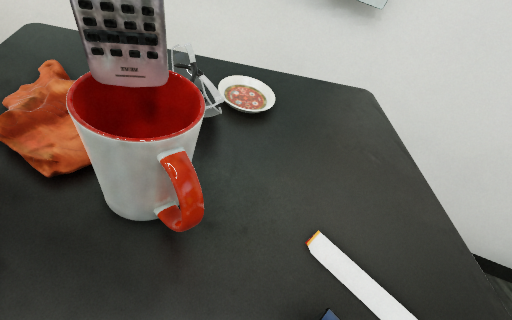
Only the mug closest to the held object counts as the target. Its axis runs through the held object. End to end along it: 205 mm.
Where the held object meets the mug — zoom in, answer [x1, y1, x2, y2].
[0, 0, 270, 270]
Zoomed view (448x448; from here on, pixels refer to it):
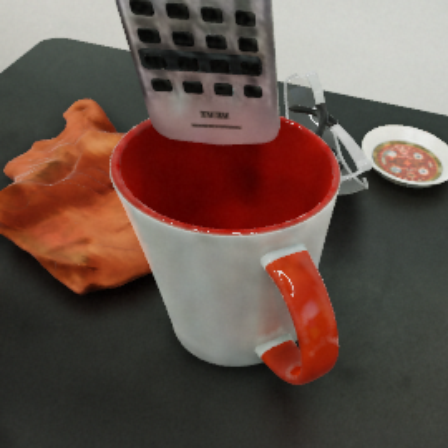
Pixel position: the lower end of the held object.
(223, 137)
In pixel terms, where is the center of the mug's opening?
(234, 160)
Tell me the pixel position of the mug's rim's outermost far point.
(230, 107)
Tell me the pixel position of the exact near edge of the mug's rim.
(240, 229)
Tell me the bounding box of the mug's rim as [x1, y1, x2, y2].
[118, 107, 334, 228]
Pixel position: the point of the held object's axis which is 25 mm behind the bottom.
(213, 80)
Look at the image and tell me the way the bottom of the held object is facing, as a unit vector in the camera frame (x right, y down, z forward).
[-0.17, 0.66, 0.73]
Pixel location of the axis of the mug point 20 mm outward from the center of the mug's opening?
(232, 118)
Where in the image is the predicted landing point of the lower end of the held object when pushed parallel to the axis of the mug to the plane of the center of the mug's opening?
(223, 148)
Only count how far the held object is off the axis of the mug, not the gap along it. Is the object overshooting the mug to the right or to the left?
left
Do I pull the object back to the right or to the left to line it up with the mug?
right
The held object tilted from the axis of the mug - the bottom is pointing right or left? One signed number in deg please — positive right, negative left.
4
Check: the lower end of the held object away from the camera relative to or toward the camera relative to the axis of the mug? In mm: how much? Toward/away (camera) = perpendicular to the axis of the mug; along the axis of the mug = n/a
away, 8.6 mm
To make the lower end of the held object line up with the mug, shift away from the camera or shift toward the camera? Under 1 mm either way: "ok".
toward
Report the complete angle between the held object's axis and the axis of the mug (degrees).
4°
